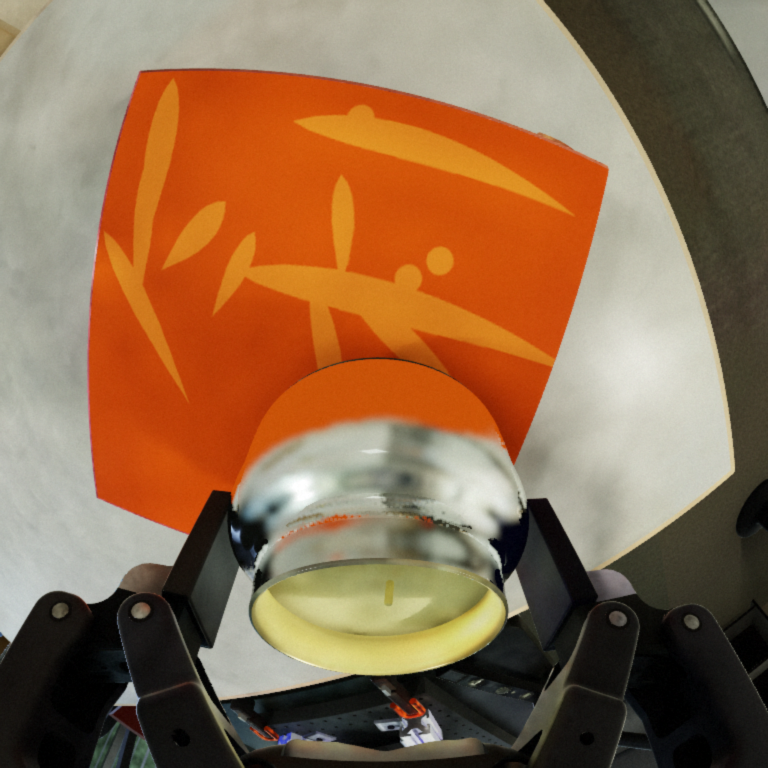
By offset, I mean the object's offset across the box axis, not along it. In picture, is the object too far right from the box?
No

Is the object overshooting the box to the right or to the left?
left

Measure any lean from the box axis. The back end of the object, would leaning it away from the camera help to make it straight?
No

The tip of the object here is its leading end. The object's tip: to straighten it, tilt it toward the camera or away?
Away, by 10°.

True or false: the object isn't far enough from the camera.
False

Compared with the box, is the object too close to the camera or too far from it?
Too far
